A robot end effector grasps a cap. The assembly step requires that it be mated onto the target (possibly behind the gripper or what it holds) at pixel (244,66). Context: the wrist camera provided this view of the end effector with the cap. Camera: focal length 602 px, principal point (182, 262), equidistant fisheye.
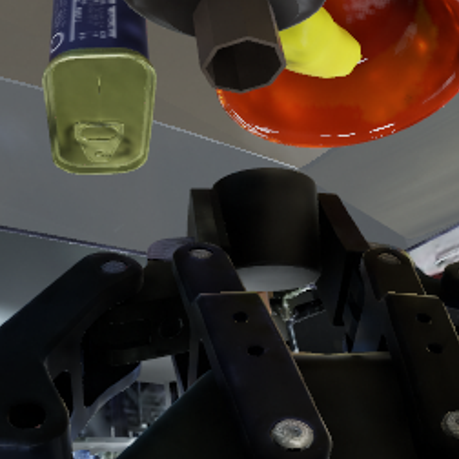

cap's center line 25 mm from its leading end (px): (266, 274)

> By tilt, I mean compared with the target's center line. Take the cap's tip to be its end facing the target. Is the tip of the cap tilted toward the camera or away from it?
toward
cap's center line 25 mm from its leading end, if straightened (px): (276, 271)
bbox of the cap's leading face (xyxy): [211, 166, 316, 209]

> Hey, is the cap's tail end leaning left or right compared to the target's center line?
left

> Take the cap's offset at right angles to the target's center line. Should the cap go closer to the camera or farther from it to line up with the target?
Closer

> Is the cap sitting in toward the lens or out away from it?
out
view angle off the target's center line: 49.6°
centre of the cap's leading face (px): (263, 189)
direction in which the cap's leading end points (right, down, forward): [0.01, -0.96, 0.28]
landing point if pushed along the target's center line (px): (247, 100)
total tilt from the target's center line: 8.3°
